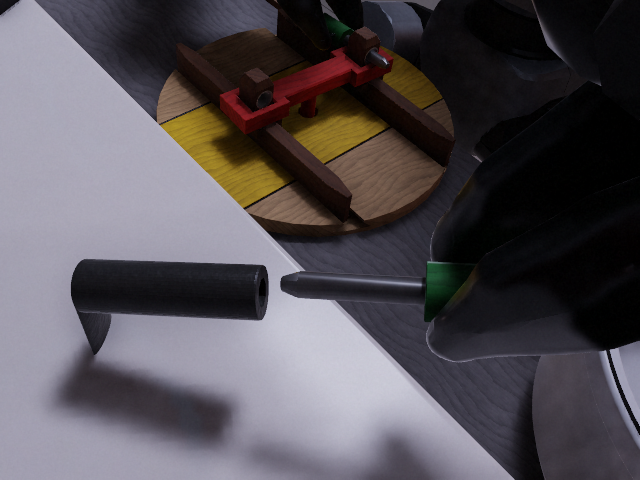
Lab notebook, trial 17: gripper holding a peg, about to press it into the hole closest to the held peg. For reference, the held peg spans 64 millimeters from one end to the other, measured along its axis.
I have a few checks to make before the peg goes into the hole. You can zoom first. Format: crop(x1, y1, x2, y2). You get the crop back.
crop(210, 160, 400, 350)
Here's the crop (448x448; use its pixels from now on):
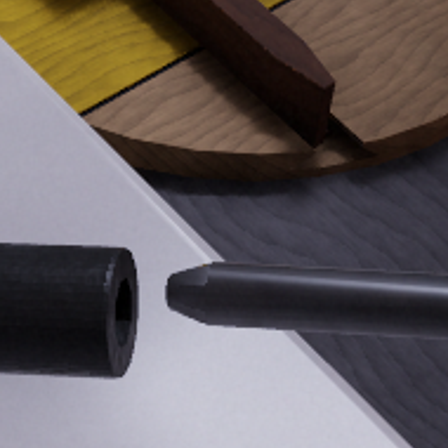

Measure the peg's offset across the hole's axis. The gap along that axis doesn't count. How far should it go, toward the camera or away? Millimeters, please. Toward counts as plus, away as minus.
-5 mm

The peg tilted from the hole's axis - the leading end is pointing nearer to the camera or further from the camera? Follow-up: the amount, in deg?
0°

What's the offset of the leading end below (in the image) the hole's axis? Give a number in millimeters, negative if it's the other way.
-3

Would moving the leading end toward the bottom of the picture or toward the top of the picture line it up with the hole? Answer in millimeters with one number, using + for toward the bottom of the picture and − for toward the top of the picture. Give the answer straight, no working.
3

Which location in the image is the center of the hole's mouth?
(123, 312)

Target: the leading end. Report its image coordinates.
(168, 291)

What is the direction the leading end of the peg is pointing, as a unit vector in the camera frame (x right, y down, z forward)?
[-0.99, -0.04, 0.16]

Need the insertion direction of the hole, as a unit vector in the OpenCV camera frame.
[-0.99, -0.03, 0.15]

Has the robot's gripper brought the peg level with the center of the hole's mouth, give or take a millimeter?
No

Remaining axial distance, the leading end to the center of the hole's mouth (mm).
6 mm

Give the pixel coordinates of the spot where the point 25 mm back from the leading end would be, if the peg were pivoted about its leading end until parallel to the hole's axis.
(386, 299)

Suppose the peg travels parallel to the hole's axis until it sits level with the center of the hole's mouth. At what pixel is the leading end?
(114, 289)

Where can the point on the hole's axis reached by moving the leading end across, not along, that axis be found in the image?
(176, 315)
